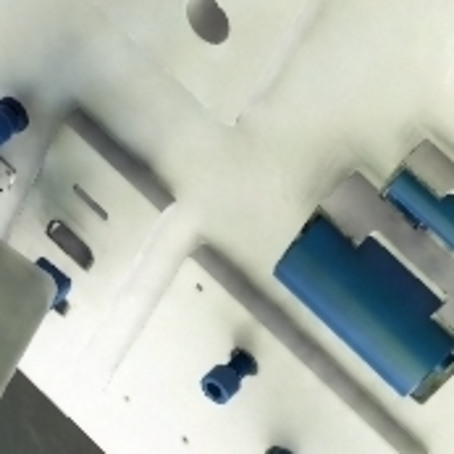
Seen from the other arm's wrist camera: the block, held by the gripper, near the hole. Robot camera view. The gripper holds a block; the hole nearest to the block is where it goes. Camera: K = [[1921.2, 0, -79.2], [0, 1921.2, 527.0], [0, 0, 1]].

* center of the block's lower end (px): [55, 273]
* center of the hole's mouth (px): [70, 244]
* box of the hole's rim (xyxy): [49, 222, 91, 267]
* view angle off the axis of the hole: 58 deg
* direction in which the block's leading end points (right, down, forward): [0.68, -0.61, 0.41]
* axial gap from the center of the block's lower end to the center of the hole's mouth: 13 mm
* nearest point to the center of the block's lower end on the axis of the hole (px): [47, 263]
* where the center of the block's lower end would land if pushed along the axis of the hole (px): [78, 254]
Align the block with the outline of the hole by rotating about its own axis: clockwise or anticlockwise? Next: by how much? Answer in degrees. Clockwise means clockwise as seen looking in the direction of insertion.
clockwise, 6 deg
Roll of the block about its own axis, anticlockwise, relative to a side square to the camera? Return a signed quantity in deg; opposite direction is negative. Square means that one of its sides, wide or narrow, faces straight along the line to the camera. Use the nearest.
+18
